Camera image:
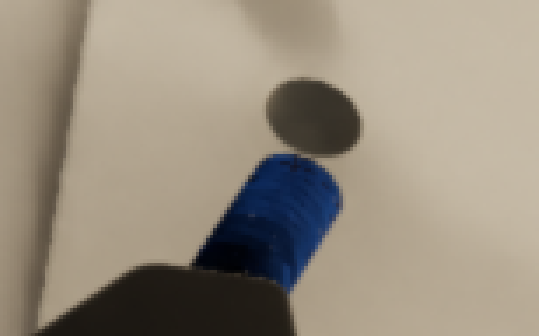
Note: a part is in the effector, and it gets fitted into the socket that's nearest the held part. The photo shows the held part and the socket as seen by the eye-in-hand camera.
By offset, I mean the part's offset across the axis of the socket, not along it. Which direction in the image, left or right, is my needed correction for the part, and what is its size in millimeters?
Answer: Left, 1.2 mm

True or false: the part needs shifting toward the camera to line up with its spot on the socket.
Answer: False

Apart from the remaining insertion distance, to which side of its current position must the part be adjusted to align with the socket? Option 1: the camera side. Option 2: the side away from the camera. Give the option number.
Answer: 2

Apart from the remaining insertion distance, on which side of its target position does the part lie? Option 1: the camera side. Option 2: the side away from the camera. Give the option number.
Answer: 1

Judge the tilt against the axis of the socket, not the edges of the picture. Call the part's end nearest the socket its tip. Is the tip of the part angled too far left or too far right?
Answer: Too far right

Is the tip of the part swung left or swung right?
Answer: It's swung right.

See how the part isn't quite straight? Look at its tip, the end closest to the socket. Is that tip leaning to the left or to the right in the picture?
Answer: Right
